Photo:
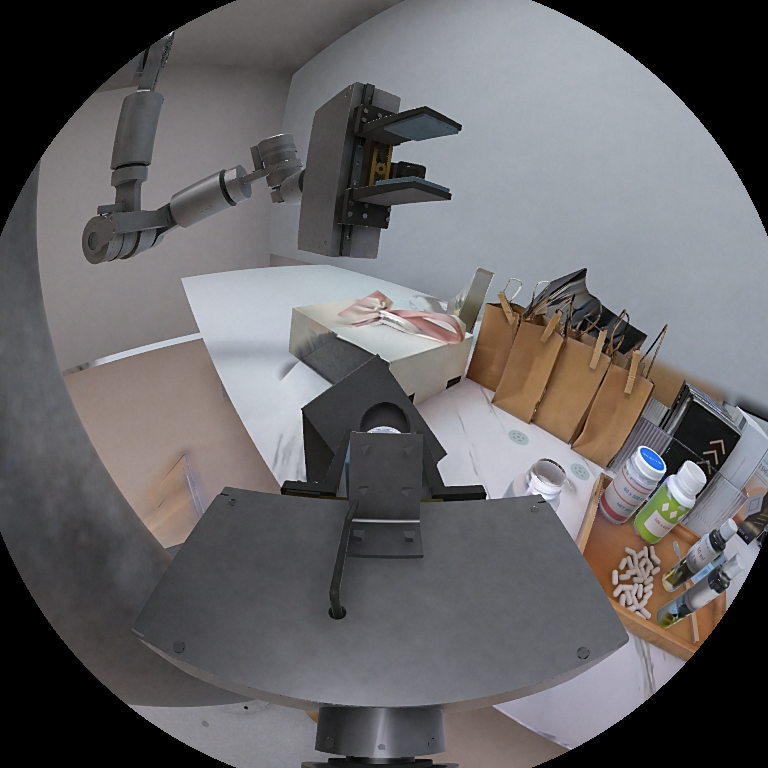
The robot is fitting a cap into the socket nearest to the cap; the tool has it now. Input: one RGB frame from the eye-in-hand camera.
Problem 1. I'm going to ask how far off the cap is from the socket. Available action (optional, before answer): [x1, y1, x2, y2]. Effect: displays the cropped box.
[310, 310, 490, 490]
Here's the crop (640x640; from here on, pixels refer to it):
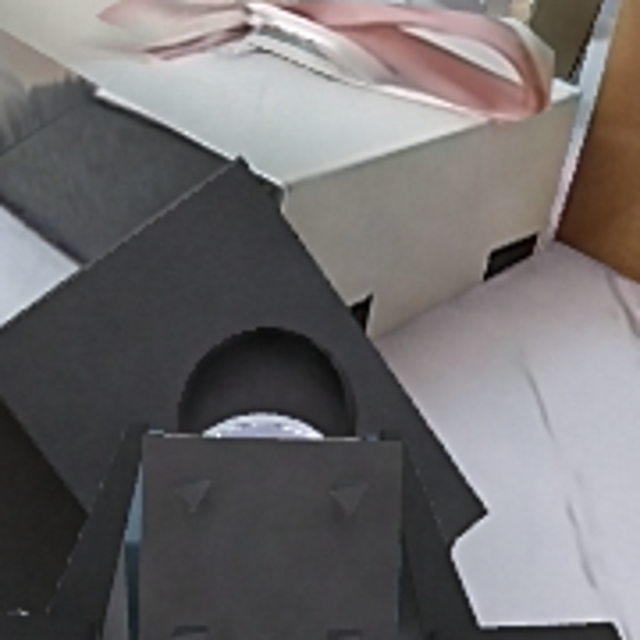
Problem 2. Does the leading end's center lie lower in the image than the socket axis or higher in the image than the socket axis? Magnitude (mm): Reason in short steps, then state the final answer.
Leading end at (261,505), socket at (269,419)
Gap along the axis ≈ 16.6 mm
Pushed straight in, it lands at (246,489)
Its miss has a component of 69.6 px toward the bottom of the picture
Scale that way ≈ 4.47 px/mm
Offset = 69.6 / 4.47 = 15.6 mm
Final answer: 15.6 mm lower
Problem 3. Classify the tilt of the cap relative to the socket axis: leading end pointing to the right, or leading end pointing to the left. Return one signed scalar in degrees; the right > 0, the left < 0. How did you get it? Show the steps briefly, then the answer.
Leading end at (261,505)
10 mm back along its center line: (261,517)
If it were straight, that would be at (271,516)
The difference has a component of 9.7 px to the left
At about 5.05 px/mm, that's 9.7 / 5.05 = 1.9 mm
Its rear end leans asin(1.9 / 10) = 11° that way, so its leading end points to the right
Final answer: 11
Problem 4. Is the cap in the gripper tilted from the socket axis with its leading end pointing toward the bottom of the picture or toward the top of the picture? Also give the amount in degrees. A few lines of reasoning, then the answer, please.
Leading end at (261,505)
10 mm back along its center line: (261,517)
If it were straight, that would be at (271,516)
The difference has a component of 1.5 px toward the bottom of the picture
At about 4.97 px/mm, that's 1.5 / 4.97 = 0.3 mm
Its rear end leans asin(0.3 / 10) = 2° that way, so its leading end points toward the top of the picture
Final answer: 2° up
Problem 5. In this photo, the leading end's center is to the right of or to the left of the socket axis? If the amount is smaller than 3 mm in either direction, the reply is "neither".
Left
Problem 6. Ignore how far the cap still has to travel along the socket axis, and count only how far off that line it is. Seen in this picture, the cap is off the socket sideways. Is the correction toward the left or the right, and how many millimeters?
Toward the right, 5.1 mm
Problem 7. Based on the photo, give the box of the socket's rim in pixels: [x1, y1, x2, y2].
[177, 328, 357, 508]
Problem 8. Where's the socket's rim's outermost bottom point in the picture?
(269,509)
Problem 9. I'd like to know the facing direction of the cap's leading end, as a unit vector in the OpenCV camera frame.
[-0.01, 0.00, 1.00]
